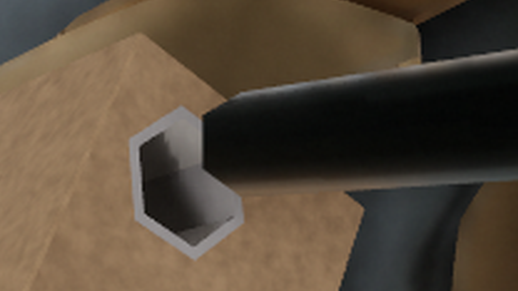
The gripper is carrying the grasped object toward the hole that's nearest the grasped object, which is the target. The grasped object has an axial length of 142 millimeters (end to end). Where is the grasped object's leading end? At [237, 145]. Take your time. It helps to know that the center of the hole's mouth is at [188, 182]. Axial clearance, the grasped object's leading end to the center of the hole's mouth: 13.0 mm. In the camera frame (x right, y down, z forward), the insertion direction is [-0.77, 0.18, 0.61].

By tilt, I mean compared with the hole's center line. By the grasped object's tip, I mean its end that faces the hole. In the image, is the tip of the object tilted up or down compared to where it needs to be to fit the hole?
up
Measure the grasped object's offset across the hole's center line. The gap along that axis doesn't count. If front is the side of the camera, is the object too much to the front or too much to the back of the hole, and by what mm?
Too much to the front, 4.5 mm.
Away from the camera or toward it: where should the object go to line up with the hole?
Away from it
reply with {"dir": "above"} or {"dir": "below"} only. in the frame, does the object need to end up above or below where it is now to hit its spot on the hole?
{"dir": "below"}
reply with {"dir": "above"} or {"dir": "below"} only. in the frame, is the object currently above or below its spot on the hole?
{"dir": "above"}
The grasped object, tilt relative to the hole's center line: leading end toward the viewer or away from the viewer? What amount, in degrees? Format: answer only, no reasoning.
9° away
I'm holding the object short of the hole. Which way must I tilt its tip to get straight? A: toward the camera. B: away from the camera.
A
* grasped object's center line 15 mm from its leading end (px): [345, 133]
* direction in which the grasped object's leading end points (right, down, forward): [-0.71, 0.02, 0.71]
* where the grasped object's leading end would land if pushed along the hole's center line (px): [145, 176]
